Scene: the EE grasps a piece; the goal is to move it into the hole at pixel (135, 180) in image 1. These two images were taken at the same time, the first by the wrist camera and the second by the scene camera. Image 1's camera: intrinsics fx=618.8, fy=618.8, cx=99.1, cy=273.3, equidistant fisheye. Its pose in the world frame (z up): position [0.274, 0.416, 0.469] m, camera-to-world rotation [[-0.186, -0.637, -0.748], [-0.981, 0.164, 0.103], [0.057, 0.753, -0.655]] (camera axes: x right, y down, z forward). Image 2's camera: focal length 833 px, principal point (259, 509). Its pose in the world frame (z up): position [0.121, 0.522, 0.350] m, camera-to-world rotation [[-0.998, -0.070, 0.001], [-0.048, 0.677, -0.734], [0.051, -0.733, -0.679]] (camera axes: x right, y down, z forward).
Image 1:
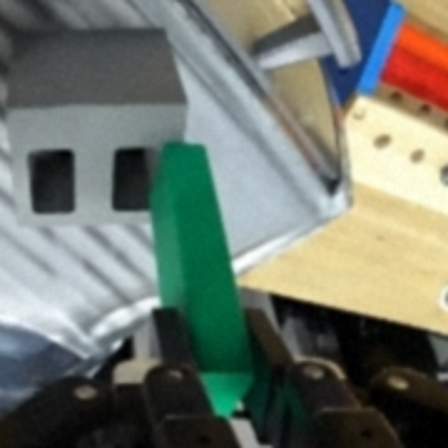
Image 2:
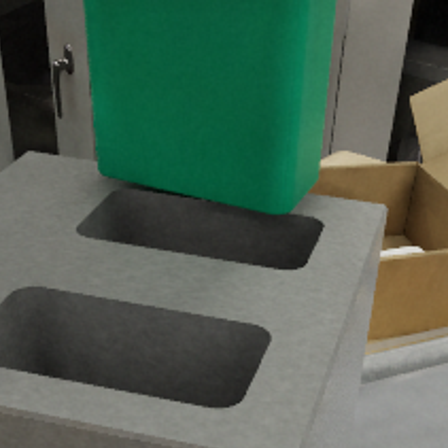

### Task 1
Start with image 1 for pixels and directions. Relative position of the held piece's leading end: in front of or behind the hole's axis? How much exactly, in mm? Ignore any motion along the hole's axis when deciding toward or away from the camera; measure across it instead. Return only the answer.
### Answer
0 mm
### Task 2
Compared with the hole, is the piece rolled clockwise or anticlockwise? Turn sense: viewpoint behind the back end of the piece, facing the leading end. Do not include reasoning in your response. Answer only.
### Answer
Clockwise
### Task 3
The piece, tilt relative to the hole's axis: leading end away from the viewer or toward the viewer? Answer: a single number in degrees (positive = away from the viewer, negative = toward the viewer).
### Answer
0
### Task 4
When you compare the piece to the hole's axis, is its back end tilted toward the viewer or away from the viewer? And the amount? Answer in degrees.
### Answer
0°
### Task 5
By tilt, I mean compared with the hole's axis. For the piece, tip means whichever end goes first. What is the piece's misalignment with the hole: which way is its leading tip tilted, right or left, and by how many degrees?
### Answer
Right, 2 degrees
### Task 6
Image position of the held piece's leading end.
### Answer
(176, 174)
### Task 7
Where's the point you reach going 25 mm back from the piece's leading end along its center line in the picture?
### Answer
(185, 224)
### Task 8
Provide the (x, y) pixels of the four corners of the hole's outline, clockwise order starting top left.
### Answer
(113, 148), (161, 147), (154, 210), (111, 211)
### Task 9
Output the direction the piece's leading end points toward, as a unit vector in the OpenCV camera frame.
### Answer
[-0.02, -0.76, 0.65]
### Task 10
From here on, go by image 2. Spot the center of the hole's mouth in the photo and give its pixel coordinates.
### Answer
(202, 226)
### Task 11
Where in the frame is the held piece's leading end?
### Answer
(209, 175)
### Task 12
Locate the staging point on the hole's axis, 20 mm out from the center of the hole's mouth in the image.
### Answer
(203, 53)
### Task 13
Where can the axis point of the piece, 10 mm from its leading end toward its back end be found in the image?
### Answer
(209, 99)
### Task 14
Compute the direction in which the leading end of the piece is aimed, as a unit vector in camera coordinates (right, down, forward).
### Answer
[-0.05, 0.71, 0.71]
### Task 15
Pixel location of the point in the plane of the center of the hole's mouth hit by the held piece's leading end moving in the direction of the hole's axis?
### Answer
(209, 181)
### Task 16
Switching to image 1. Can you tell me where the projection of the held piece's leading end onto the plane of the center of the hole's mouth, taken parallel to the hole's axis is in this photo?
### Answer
(176, 172)
